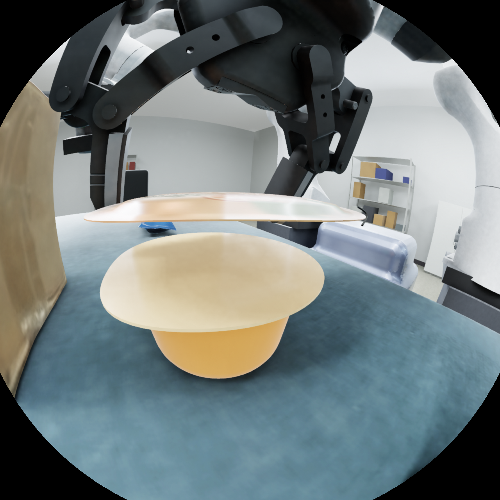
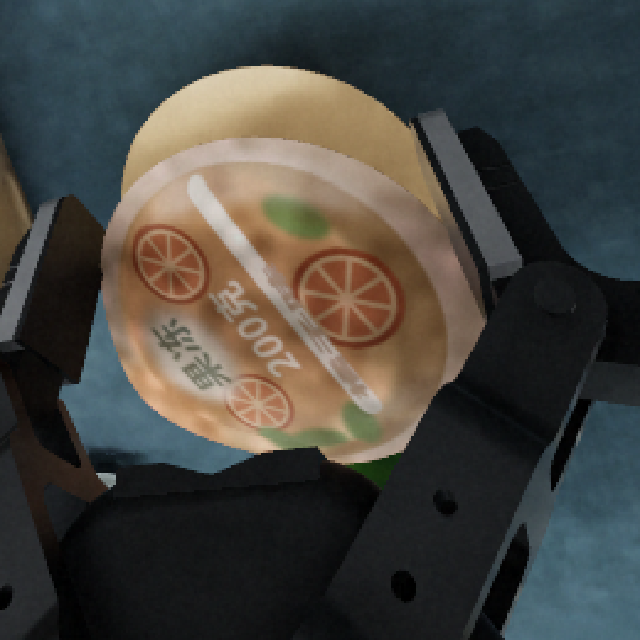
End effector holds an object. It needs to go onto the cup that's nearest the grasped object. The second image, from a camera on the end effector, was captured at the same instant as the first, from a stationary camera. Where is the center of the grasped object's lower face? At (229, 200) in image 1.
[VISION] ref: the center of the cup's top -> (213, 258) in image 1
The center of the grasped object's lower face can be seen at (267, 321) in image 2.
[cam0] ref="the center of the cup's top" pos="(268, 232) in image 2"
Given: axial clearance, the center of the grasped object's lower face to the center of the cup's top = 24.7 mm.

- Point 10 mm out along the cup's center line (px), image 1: (213, 235)
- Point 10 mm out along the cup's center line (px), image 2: (260, 254)
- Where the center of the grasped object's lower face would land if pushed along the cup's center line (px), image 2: (284, 258)
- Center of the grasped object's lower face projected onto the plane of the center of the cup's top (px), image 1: (226, 264)
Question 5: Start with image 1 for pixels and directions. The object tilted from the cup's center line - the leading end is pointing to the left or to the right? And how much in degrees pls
Right, 1.5 degrees
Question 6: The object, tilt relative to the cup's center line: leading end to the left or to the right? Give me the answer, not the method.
Right
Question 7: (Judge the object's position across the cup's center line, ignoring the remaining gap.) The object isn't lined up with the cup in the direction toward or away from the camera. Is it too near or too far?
Too near
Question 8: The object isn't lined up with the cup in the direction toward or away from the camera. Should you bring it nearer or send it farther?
Farther
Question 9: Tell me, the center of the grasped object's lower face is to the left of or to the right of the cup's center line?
Right
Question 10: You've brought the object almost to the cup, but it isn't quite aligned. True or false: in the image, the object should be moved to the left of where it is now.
True
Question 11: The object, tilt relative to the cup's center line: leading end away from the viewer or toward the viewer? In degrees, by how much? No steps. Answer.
Away, 0.1 degrees
